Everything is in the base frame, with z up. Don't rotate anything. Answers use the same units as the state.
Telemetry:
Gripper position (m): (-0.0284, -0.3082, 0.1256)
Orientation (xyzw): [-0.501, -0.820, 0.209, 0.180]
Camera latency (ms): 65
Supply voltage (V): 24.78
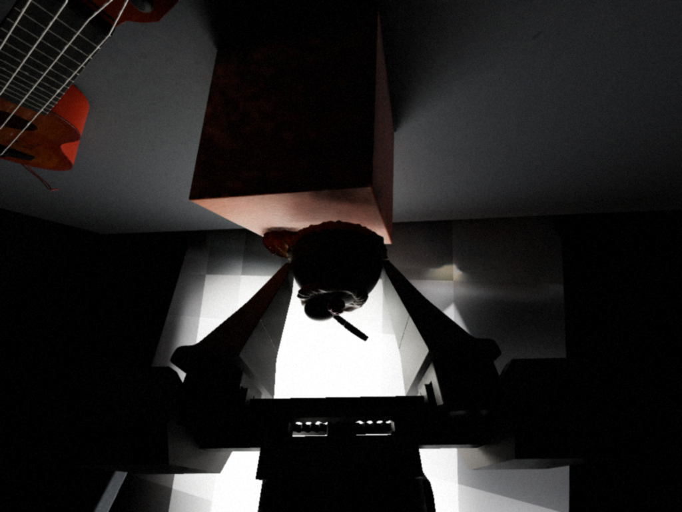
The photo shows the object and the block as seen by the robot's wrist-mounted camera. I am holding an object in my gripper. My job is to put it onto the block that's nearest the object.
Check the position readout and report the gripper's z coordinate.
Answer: 0.1256
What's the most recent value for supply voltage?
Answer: 24.78 V
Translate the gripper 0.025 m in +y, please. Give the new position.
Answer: (-0.0284, -0.2832, 0.1256)
